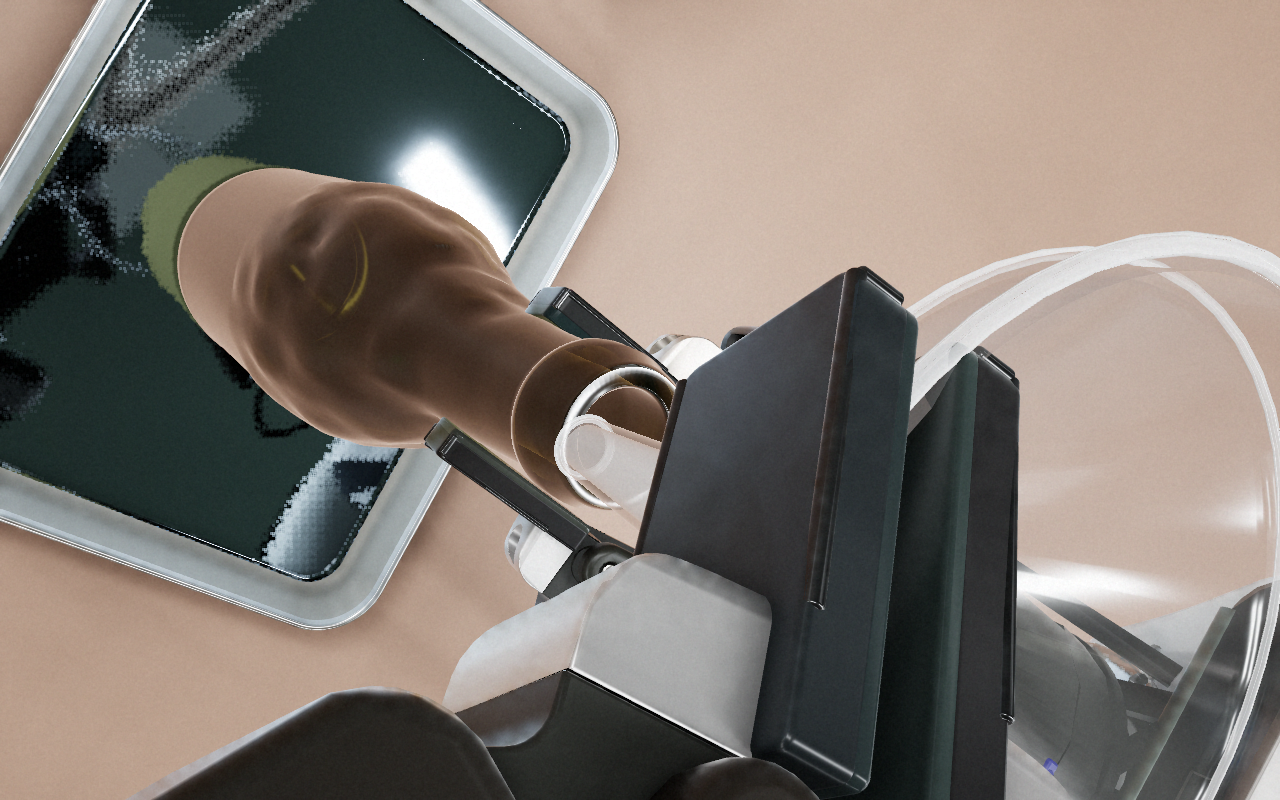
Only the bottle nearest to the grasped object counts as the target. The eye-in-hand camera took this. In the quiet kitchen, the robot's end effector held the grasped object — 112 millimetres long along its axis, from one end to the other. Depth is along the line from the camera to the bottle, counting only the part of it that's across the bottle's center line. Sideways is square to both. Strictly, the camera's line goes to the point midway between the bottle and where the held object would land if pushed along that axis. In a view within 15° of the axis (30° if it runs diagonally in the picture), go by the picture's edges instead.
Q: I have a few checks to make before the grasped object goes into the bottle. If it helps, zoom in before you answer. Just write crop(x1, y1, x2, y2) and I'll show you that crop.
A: crop(450, 280, 770, 600)
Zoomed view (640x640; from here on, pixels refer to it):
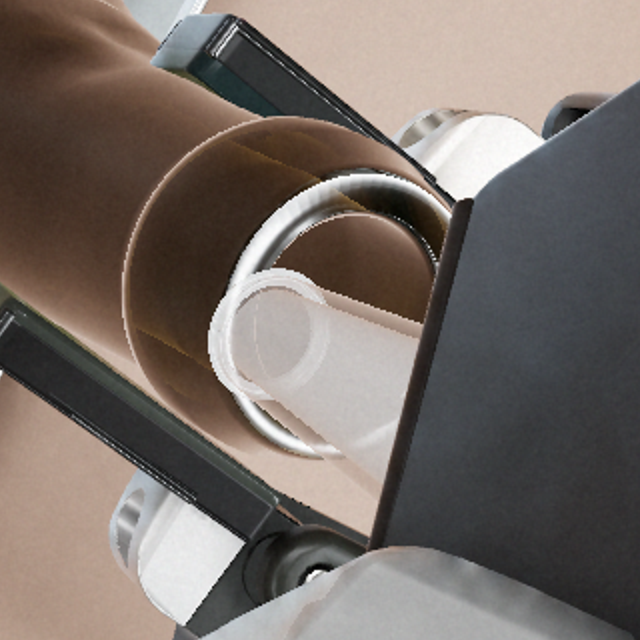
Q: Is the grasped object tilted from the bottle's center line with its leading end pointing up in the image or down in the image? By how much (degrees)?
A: 0°
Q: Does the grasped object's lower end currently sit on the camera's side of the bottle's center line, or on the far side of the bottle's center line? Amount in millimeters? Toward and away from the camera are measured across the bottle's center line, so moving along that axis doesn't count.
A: camera's side, 8.9 mm
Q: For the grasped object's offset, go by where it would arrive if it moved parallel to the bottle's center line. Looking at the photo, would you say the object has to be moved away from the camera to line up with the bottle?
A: Yes
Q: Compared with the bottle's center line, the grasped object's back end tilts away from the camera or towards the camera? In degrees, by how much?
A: away, 1°
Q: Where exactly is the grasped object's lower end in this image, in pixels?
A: [266, 332]
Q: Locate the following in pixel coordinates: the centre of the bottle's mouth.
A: [353, 317]
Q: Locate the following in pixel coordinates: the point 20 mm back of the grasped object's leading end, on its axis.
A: [376, 395]
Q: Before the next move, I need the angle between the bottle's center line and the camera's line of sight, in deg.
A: 33°
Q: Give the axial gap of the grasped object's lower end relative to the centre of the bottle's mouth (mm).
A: 2.1 mm
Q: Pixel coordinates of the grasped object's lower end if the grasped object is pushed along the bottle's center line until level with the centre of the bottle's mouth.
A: [255, 326]
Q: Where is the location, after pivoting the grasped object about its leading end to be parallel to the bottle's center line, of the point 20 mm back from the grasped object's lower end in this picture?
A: [374, 393]
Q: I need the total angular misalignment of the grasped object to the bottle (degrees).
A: 1°
